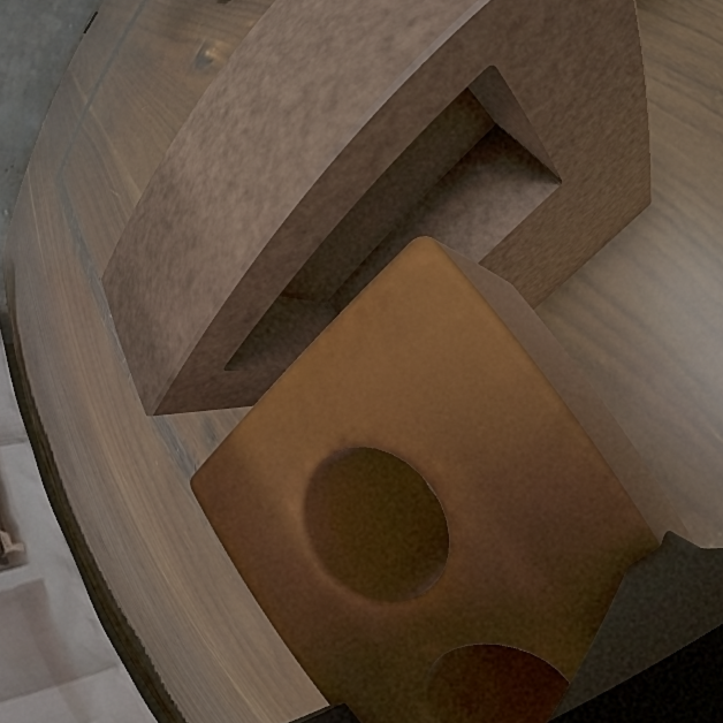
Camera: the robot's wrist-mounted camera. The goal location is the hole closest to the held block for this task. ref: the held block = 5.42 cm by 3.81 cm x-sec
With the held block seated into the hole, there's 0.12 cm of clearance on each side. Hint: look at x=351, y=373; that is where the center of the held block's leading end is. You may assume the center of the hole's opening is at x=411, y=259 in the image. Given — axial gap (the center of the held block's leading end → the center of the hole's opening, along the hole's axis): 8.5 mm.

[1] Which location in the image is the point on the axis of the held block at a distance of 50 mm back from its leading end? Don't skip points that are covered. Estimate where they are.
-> x=528, y=627

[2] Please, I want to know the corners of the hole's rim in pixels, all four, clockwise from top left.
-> x=492, y=61, x=563, y=182, x=368, y=368, x=221, y=371

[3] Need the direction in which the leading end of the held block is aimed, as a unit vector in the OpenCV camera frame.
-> [-0.56, -0.80, 0.23]

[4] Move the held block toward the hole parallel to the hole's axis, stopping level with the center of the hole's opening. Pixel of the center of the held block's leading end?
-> x=326, y=334

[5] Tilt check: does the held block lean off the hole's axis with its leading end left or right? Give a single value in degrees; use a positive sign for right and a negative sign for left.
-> 0

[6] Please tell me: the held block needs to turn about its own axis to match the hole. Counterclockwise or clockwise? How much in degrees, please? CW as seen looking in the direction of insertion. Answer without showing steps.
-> counterclockwise, 1°

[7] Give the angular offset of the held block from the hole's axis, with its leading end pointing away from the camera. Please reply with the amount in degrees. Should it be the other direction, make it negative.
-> -4

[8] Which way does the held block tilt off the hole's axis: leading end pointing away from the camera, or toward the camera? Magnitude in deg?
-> toward, 4°

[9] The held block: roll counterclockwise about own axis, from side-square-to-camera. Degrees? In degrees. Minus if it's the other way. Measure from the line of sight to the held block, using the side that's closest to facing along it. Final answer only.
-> 29

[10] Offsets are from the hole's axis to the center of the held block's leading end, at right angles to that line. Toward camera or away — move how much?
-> 4.0 mm toward the camera.

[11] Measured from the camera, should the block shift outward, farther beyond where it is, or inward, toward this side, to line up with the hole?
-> Inward
